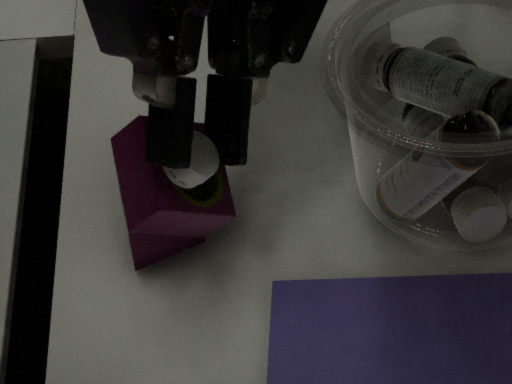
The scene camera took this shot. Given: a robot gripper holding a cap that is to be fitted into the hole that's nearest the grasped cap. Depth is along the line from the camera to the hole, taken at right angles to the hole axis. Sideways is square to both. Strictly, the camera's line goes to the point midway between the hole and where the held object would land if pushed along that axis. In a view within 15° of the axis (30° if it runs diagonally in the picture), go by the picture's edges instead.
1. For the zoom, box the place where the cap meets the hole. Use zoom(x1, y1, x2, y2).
zoom(80, 70, 260, 250)
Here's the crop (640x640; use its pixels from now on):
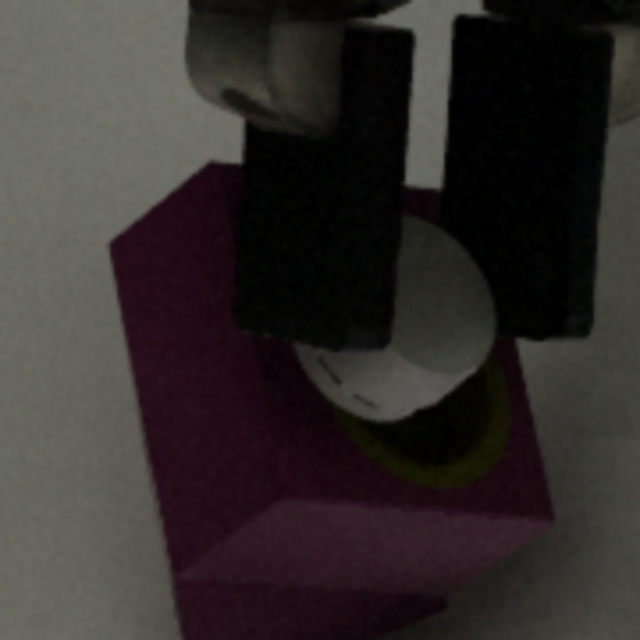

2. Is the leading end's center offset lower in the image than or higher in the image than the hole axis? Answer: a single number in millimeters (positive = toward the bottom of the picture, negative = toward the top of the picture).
-7.3

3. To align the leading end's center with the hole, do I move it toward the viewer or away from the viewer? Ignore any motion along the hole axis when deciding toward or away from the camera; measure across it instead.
away

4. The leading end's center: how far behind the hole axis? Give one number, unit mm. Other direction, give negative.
-9.0

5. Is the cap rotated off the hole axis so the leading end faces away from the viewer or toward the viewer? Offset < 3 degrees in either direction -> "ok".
ok
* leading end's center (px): [359, 343]
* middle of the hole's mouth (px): [413, 379]
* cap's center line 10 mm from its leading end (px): [408, 306]
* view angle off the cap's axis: 46.3 degrees
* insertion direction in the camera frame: [-0.60, 0.41, 0.69]
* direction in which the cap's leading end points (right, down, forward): [-0.61, 0.43, 0.67]
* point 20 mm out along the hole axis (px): [510, 309]
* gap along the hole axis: 5.3 mm
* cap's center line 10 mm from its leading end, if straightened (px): [407, 308]
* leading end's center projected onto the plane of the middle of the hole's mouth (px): [334, 362]
